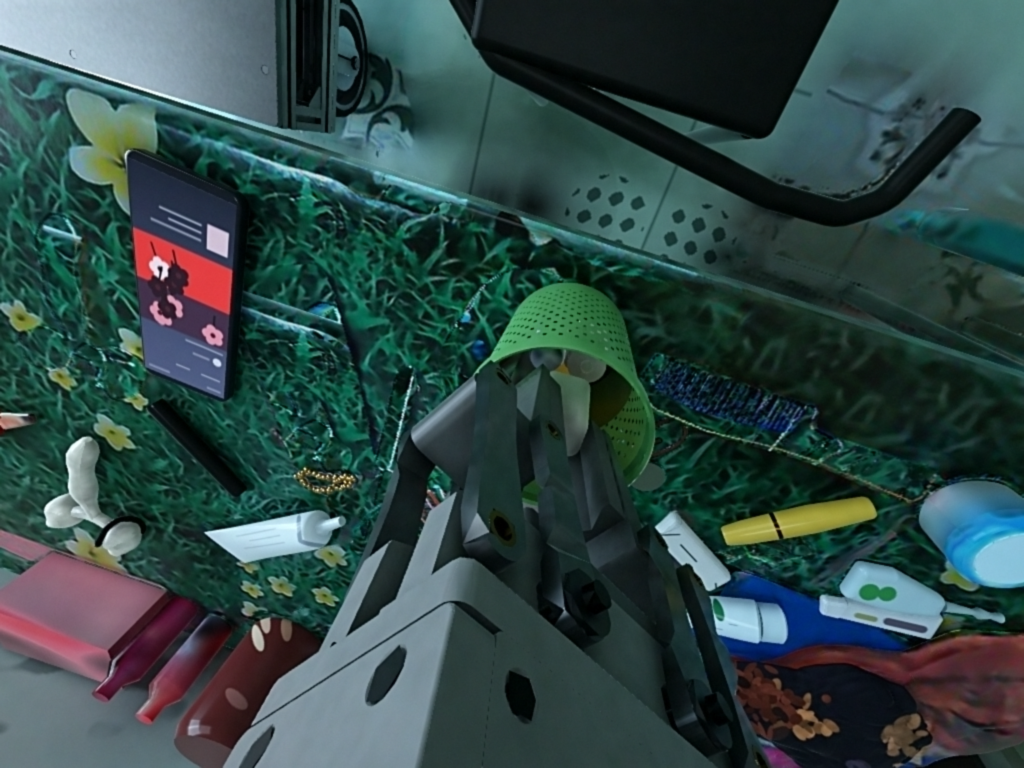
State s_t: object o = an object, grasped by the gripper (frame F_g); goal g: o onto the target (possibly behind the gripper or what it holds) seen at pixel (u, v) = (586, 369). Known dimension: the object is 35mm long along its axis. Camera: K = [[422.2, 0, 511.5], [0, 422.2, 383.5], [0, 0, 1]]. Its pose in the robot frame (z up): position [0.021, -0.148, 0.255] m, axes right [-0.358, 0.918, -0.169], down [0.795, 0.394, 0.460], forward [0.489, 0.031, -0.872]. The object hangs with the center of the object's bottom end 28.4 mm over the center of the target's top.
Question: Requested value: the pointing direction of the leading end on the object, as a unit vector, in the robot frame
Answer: [-0.02, 0.01, -1.00]
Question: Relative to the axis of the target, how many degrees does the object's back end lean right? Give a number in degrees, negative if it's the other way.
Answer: -1.2
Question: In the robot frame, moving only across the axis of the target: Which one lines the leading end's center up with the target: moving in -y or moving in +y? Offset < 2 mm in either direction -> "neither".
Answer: +y
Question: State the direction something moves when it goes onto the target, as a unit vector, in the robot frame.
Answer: [0.00, 0.00, -1.00]
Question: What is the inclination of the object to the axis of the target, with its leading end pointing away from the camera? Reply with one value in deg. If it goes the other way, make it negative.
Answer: -0.9
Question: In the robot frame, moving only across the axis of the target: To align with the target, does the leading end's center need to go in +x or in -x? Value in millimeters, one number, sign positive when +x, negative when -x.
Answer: -2.9
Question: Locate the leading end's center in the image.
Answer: (564, 392)
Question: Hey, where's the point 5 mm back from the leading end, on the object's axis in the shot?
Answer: (563, 398)
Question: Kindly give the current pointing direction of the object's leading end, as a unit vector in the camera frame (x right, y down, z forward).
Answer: [0.19, -0.47, 0.86]
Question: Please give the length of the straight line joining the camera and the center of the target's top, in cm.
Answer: 22.4 cm
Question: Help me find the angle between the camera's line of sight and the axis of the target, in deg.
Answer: 25.5
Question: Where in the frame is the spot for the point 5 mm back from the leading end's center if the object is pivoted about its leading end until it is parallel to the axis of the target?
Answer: (563, 398)
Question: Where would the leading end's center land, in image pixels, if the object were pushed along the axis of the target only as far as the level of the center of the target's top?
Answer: (567, 366)
